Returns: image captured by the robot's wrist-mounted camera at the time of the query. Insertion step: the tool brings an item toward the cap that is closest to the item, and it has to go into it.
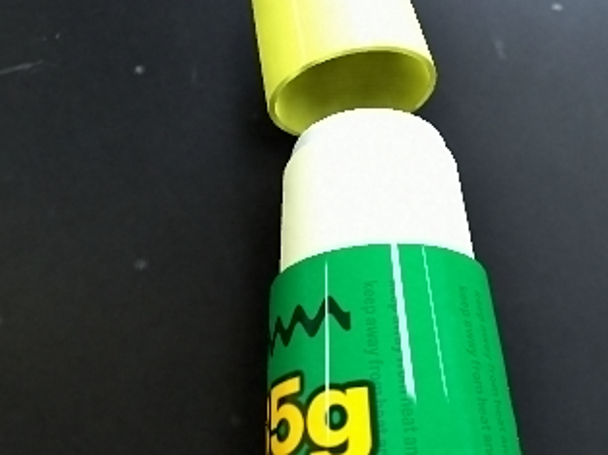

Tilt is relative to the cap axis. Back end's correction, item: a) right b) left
a

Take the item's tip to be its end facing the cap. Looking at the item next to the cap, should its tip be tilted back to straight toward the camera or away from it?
Its tip should be tilted back toward the camera.

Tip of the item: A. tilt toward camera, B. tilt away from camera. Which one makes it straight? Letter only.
A

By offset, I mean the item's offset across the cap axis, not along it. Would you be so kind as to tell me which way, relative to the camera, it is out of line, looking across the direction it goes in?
Toward the camera
